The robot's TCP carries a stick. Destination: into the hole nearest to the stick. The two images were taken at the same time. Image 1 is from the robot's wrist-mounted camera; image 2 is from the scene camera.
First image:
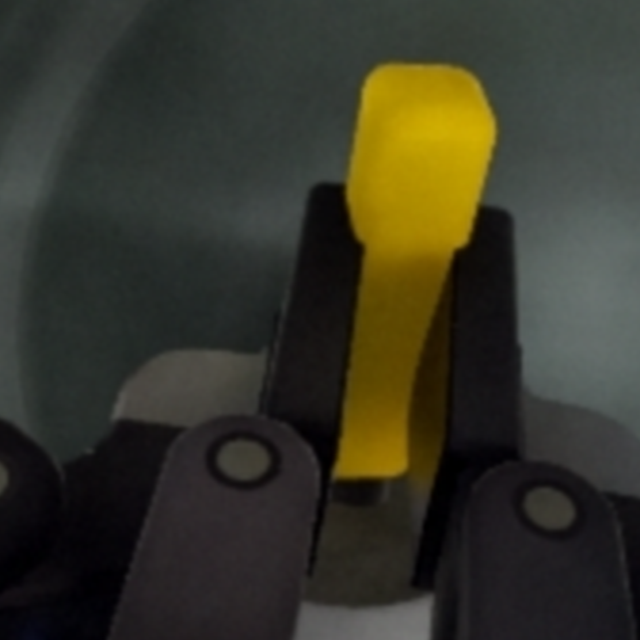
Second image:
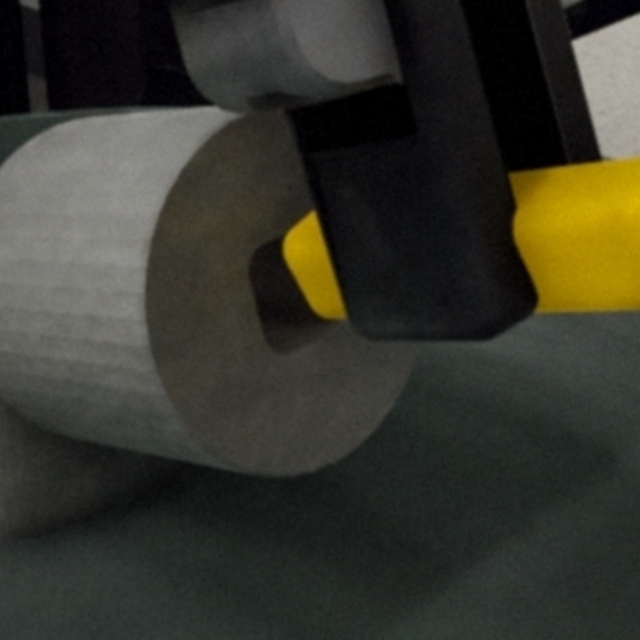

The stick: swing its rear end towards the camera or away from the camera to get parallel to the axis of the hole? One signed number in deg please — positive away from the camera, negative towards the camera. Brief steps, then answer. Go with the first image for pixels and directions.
If it were straight, the stick would be seen about 46° from end-on
It's seen about 42° from end-on
Its rear end leans 46 - 42 = 4° towards the camera, so its leading end points away from the camera
=> 4

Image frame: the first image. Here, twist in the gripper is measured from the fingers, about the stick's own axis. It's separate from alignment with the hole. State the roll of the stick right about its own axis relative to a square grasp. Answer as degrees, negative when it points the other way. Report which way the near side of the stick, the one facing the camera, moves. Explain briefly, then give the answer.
Across its leading end, its midline runs from (312,449) to (401,447)
Square in the fingers, that would run from (312,441) to (401,456)
So it's rolled about 14° right
=> 14

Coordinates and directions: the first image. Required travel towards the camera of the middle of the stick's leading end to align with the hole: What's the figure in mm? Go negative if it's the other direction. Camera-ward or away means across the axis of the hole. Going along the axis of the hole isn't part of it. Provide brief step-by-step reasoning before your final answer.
The first image: leading end at (356,448), hole at (338,462)
The second image: leading end at (321,257), hole at (299,288)
Let g be the gap along the axis, d the offset away from the first image's camera, and s the offset to the right in the first image
s ≈ 2.0 mm
In the first image it looks 2.0 mm out along the axis: 0.71 g + 0.7 d - 0.01 s = 2.0
In the second image it looks -3.8 mm across the axis (down is positive): 0.94 d + 0.35 s = -3.8
Solving: g = 7.6 mm, d = -4.8 mm
=> -4.8

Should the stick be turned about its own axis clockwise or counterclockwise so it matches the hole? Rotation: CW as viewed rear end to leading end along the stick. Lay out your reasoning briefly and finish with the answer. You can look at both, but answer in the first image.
Across its leading end, its midline runs from (312,449) to (401,447)
Matched to the hole, that would run from (312,440) to (401,456)
So it's rolled about 14° counterclockwise
=> clockwise
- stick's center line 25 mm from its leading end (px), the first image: (388,299)
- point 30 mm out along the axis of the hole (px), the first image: (373,279)
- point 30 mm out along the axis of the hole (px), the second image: (480,299)
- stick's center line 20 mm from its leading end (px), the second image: (440,248)
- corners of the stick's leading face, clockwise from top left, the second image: (267,243), (329,191), (371,270), (312,324)
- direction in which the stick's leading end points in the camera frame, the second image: [-0.69, 0.07, 0.72]
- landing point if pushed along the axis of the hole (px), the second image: (279,256)
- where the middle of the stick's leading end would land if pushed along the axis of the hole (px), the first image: (348,491)

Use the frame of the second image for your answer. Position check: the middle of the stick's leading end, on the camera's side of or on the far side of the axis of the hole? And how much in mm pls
3.4 mm to the camera's side

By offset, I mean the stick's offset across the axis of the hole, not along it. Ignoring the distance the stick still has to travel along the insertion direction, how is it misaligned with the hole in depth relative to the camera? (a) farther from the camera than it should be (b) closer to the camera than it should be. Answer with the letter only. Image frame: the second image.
b
